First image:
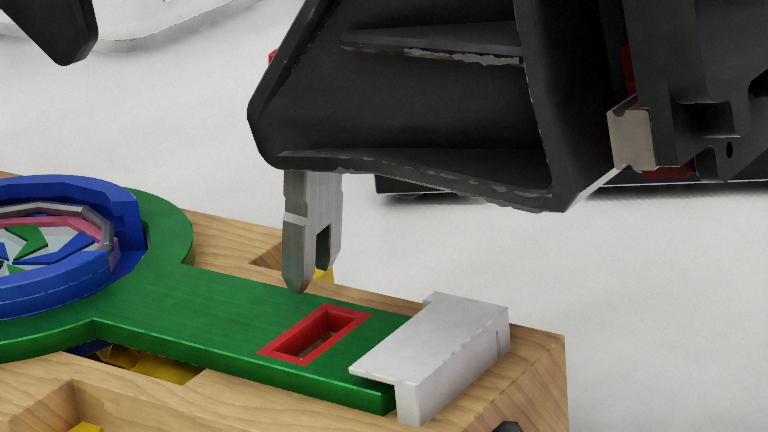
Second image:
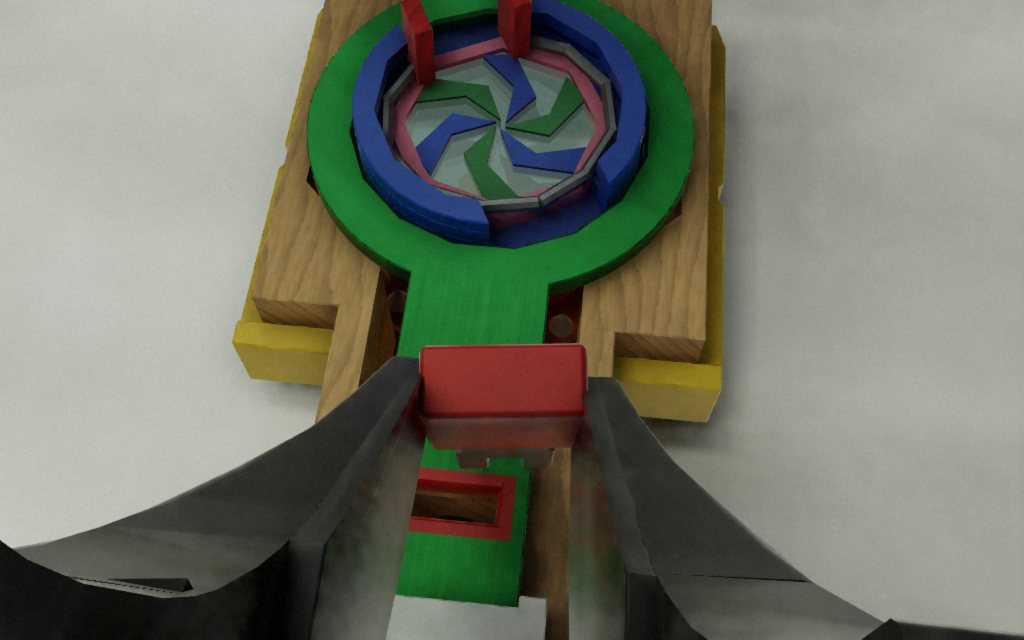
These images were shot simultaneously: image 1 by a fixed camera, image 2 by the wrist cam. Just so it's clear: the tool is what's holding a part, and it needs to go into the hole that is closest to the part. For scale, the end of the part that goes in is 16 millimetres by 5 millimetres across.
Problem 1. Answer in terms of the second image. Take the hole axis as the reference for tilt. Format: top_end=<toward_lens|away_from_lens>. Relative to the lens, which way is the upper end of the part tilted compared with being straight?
top_end=toward_lens
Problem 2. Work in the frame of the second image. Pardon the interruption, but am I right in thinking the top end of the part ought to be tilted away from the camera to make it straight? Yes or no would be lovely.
Yes
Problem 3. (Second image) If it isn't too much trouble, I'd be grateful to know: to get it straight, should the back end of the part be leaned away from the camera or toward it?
Away
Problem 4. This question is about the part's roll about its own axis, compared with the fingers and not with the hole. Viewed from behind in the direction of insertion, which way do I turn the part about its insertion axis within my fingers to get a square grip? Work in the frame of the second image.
Clockwise
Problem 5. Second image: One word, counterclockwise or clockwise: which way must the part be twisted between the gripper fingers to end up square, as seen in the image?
clockwise
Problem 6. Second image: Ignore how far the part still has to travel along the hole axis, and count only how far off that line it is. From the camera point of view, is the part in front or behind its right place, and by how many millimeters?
Behind, 5 mm
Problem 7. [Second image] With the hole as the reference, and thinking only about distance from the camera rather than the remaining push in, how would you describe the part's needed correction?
Closer to the camera
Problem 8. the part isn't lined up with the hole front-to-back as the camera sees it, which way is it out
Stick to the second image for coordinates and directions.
back, away from the camera
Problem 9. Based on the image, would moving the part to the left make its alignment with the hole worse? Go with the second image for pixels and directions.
No
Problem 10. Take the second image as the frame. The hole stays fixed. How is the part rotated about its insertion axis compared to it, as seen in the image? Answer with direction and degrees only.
counterclockwise 7 degrees
